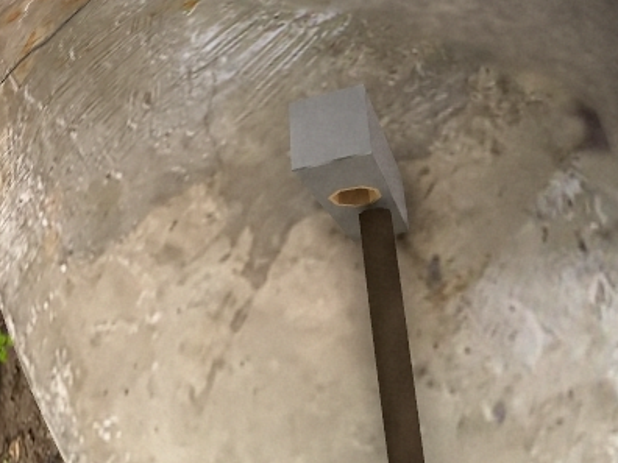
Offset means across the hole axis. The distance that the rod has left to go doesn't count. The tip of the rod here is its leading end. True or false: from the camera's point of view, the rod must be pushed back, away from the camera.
False

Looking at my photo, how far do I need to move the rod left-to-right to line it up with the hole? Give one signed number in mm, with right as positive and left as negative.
-6.2 mm

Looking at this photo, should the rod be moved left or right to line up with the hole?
It should be moved left.

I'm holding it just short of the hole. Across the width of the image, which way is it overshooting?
To the right.
